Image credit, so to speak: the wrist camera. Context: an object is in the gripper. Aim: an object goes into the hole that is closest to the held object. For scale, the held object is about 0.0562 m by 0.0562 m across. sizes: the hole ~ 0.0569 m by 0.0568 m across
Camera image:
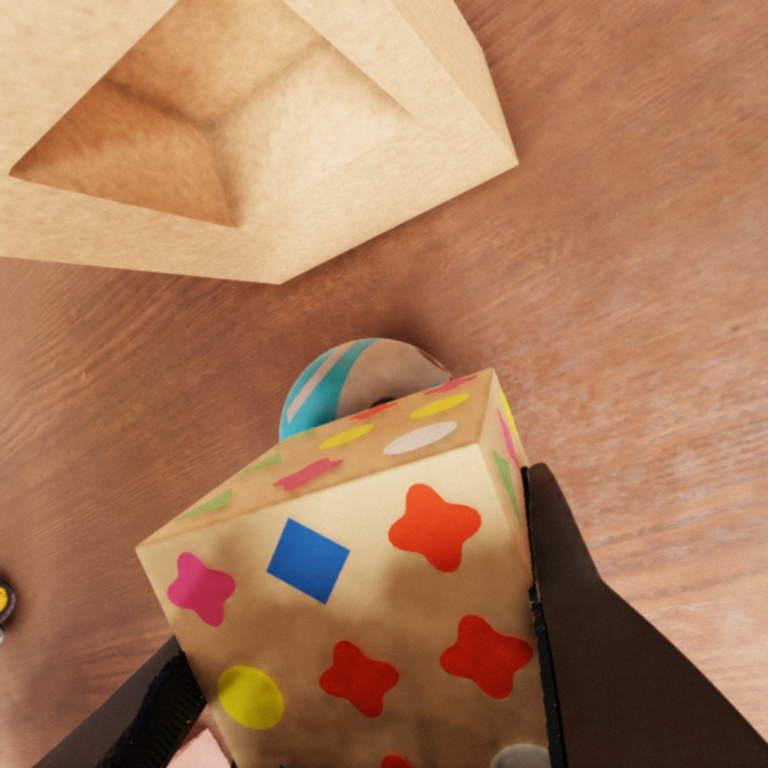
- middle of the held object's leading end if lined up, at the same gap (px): (325, 442)
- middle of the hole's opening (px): (235, 144)
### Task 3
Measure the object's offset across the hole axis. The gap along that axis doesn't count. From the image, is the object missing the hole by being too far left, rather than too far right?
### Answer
No
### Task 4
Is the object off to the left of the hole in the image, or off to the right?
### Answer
It's off to the right.
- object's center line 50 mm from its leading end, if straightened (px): (425, 694)
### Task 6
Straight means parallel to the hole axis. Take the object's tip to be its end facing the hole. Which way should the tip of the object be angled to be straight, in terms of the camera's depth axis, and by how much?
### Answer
Away from the camera, 7.1°
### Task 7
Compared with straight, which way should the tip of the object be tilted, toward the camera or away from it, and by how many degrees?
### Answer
Away from the camera, 7.1°
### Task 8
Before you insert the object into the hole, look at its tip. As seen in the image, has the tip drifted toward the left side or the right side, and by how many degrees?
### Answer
The left side, 5.2 degrees
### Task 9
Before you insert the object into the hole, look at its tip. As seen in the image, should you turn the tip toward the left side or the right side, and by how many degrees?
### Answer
The right side, 5.2 degrees
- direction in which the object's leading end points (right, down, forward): [-0.36, -0.93, -0.10]
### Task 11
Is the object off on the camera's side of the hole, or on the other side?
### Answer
the camera's side
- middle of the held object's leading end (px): (346, 436)
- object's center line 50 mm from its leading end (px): (439, 666)
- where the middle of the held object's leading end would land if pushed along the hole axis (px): (253, 132)
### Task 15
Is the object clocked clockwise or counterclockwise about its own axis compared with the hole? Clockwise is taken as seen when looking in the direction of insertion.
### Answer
clockwise
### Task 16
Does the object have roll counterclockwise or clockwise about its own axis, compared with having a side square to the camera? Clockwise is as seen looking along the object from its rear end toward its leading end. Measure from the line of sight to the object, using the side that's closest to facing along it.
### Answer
counterclockwise
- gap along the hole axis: 61.0 mm
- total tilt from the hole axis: 8.7°
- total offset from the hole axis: 5.0 mm
